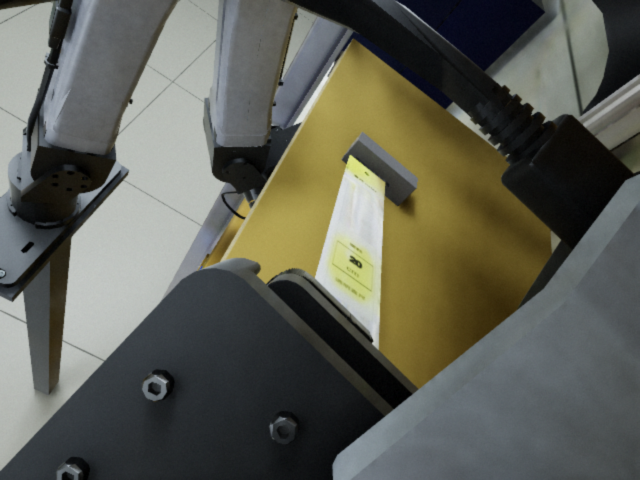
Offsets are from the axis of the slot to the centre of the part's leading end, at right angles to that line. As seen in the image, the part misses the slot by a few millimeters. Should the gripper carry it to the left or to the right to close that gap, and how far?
To the right, 4.6 mm

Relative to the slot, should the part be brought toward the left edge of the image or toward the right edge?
It should be brought toward the right edge.

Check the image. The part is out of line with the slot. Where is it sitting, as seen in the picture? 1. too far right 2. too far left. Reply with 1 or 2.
2

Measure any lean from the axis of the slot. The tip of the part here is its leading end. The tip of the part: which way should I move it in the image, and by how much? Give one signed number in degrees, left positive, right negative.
-5°

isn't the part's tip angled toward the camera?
no

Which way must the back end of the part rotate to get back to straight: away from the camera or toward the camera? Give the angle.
Away from the camera, 2°

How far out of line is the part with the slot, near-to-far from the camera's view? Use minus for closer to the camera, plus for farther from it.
-5.8 mm

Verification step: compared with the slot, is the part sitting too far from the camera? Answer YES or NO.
NO

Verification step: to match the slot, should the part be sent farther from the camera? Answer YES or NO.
YES
